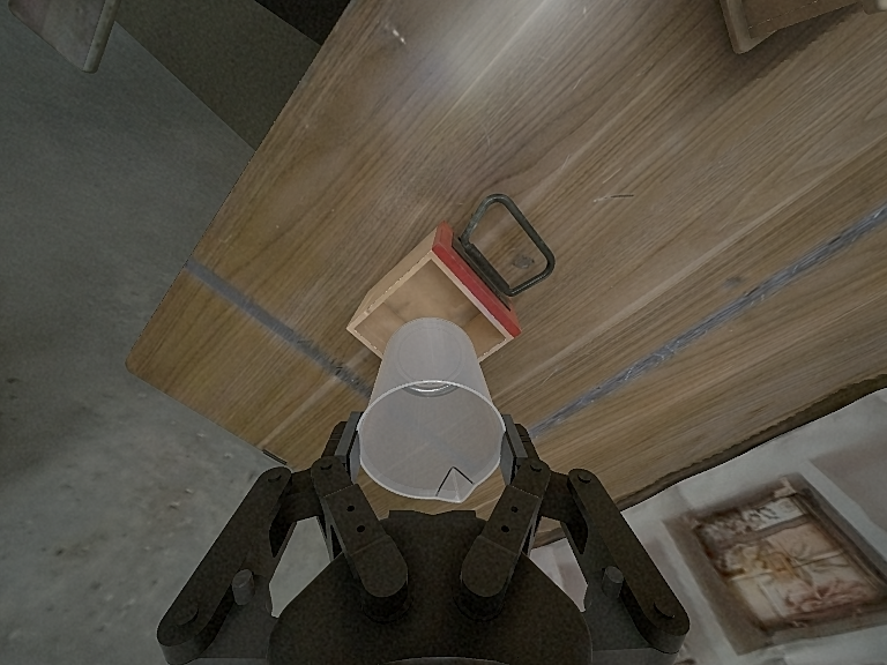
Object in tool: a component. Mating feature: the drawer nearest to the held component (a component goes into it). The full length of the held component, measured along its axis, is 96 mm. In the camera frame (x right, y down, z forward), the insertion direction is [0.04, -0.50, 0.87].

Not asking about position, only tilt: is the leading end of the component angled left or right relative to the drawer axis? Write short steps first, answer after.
Leading end at [429, 355]
50 mm back along its center line: [430, 393]
If it were straight, that would be at [423, 399]
The difference has a component of 5.6 px right
At about 1.59 px/mm, that's 5.6 / 1.59 = 3.5 mm
Its rear end leans asin(3.5 / 50) = 4° that way, so its leading end points left
Final answer: left
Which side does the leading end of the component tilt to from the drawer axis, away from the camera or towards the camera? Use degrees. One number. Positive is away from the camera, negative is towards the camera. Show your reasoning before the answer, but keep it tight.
If it were straight, the component would be seen about 34° from end-on
It's seen about 28° from end-on
Its rear end leans 34 - 28 = 6° towards the camera, so its leading end points away from the camera
Final answer: +6
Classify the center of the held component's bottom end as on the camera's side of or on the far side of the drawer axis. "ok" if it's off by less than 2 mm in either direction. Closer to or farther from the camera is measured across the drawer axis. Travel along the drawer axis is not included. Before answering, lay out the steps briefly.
Leading end at [429, 355], drawer at [429, 333]
Gap along the axis ≈ 59.7 mm
Pushed straight in, it lands at [434, 319]
Its miss has a component of 14.9 px towards the camera
Scale that way ≈ 0.94 px/mm
Offset = 14.9 / 0.94 = 15.9 mm
Final answer: camera's side
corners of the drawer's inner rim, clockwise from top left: [352, 328], [431, 258], [506, 338], [428, 393]
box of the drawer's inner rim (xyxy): [352, 258, 506, 393]
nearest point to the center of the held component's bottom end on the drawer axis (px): [423, 371]
